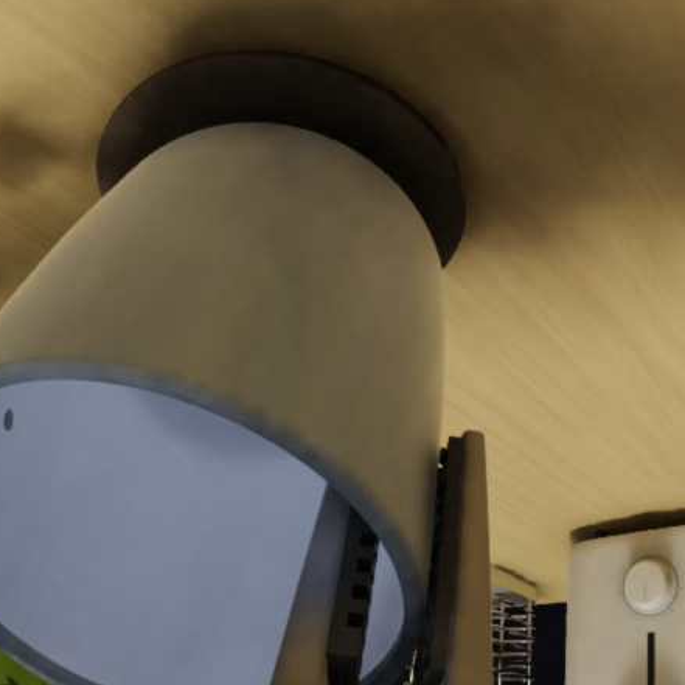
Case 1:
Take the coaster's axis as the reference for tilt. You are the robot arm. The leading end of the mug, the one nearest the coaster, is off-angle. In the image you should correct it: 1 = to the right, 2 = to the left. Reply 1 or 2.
2
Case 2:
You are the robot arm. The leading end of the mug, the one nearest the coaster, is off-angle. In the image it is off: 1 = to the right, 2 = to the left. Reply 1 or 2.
1
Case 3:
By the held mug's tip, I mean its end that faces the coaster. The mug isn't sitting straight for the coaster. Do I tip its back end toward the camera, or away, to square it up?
Away
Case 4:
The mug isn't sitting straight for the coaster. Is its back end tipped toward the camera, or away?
Toward
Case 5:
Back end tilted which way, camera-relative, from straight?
Toward the camera.
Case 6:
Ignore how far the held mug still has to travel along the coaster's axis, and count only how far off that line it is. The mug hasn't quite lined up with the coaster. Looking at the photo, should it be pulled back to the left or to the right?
It should be pulled back to the left.
